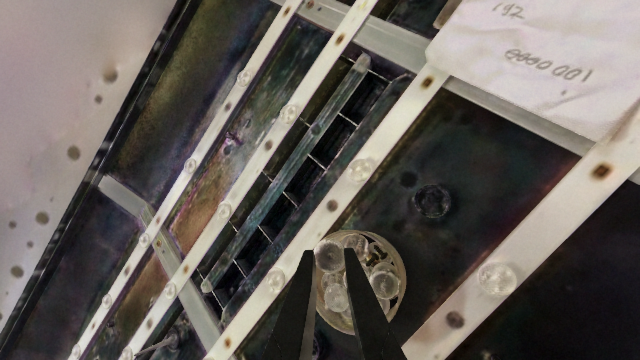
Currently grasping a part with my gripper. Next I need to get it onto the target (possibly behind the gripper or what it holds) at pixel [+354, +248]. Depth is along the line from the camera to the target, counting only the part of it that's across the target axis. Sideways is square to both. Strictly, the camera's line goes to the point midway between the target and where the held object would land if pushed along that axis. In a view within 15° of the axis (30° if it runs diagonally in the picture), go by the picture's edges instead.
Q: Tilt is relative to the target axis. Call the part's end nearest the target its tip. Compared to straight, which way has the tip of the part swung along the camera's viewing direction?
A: Away from the camera
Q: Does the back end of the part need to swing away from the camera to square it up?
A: Yes
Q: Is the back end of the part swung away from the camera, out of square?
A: No
